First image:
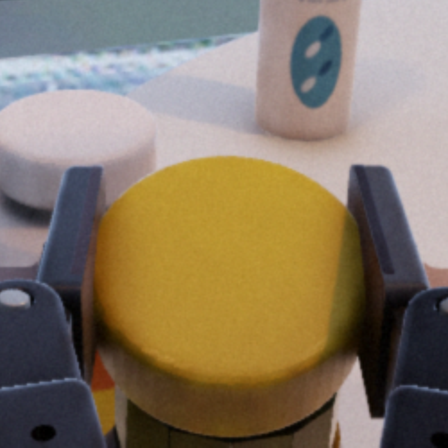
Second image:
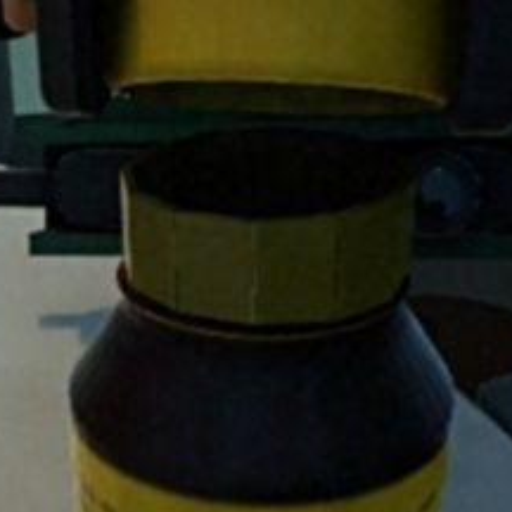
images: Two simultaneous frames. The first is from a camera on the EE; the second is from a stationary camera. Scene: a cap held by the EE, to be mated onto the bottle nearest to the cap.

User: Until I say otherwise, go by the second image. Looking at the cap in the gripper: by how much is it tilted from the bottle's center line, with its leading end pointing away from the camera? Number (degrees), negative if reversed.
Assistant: -20
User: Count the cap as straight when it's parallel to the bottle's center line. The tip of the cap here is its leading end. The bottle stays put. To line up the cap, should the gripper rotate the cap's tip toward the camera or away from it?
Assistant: Rotate the tip 20° away from the camera.
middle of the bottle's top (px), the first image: [228, 363]
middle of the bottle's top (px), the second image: [266, 168]
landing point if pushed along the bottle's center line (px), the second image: [271, 169]
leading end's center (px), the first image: [226, 319]
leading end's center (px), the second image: [274, 101]
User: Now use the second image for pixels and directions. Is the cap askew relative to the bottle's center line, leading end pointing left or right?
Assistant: left
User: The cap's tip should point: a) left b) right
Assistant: b
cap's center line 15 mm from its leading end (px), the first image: [229, 261]
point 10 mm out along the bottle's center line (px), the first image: [231, 311]
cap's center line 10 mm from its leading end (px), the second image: [280, 12]
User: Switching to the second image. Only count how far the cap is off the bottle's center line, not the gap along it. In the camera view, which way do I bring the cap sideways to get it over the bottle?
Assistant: To the left
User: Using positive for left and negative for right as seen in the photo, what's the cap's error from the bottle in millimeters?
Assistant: -0.7 mm
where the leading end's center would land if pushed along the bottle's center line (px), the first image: [224, 361]
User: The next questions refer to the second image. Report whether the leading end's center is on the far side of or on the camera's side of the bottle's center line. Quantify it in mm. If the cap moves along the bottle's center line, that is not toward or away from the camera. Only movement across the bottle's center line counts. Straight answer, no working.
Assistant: camera's side, 0.4 mm
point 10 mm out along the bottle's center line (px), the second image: [269, 85]
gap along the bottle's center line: 8.3 mm
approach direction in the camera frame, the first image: [-0.02, 0.90, 0.44]
